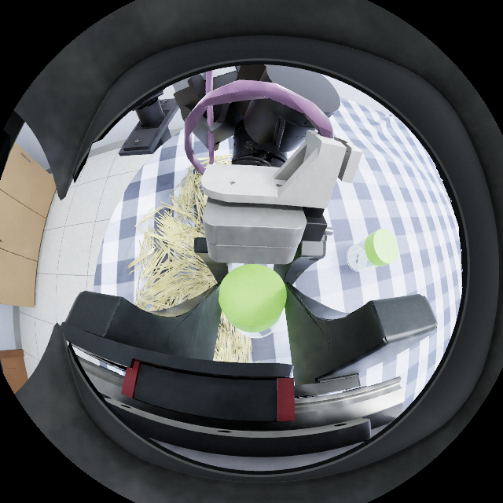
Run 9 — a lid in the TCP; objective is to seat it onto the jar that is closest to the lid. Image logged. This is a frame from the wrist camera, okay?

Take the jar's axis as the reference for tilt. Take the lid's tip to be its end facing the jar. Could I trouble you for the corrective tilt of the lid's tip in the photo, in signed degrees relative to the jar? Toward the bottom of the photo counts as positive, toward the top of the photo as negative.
-21°
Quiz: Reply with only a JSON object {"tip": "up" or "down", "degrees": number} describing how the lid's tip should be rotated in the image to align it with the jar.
{"tip": "up", "degrees": 21}
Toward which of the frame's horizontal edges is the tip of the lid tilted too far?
Toward the bottom edge
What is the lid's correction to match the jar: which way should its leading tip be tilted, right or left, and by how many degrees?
Left, 6 degrees
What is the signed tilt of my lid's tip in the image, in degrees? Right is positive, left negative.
6°
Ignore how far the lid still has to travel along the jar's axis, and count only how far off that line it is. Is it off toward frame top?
Yes
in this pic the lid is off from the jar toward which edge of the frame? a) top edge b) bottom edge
a
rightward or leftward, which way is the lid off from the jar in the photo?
leftward
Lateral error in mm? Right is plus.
-4.4 mm
